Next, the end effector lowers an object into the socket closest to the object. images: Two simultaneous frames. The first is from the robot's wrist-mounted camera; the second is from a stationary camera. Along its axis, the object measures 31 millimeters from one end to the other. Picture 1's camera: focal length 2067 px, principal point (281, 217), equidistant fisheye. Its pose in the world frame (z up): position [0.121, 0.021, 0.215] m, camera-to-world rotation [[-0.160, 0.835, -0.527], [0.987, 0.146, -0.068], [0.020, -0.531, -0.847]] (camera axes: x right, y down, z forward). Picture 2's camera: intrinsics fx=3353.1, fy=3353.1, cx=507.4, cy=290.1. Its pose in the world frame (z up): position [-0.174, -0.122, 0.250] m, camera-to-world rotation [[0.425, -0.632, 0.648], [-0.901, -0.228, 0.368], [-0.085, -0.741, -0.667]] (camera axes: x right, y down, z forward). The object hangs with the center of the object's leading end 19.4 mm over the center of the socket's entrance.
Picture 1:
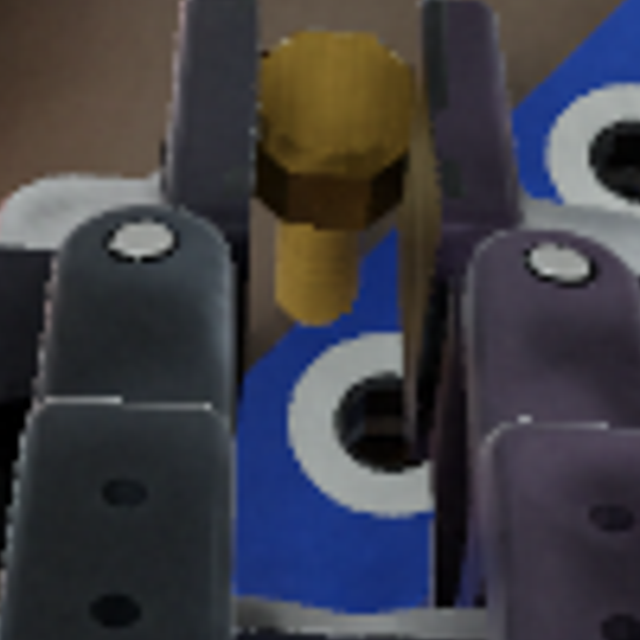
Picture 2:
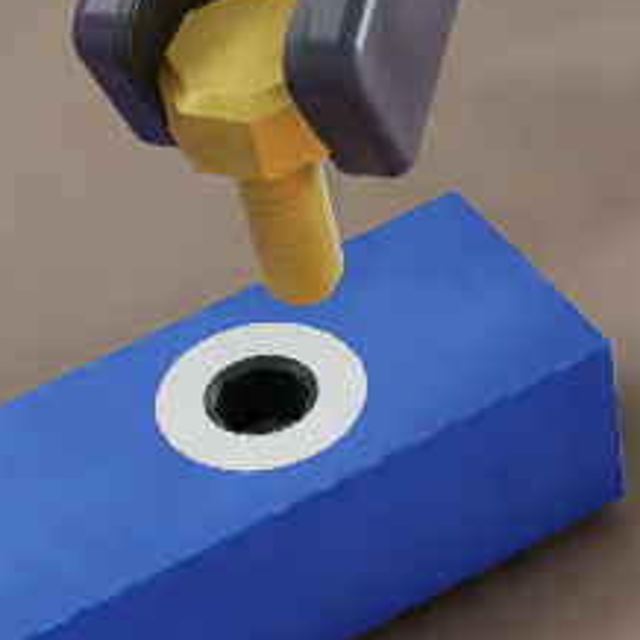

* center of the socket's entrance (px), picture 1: (389, 422)
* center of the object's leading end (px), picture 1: (315, 300)
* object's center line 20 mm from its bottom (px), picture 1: (327, 169)
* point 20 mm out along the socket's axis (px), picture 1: (403, 328)
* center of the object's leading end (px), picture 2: (305, 283)
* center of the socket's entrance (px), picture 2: (261, 395)
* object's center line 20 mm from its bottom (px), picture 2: (267, 130)
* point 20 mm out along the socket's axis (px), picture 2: (233, 243)
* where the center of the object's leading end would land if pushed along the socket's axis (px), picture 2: (330, 430)
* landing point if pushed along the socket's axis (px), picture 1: (308, 392)
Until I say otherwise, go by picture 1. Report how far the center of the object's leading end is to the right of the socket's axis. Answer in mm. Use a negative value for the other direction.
-8.6
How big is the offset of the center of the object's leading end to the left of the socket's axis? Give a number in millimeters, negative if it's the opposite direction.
8.6
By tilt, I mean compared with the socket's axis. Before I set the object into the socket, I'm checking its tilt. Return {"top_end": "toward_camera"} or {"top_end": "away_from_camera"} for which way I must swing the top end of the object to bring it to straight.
{"top_end": "toward_camera"}
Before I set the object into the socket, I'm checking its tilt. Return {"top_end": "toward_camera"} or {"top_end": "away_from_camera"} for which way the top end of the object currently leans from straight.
{"top_end": "away_from_camera"}
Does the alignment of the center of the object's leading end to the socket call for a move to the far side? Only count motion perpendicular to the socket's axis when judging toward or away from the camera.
no
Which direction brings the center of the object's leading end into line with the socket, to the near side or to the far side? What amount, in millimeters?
2.4 mm to the near side
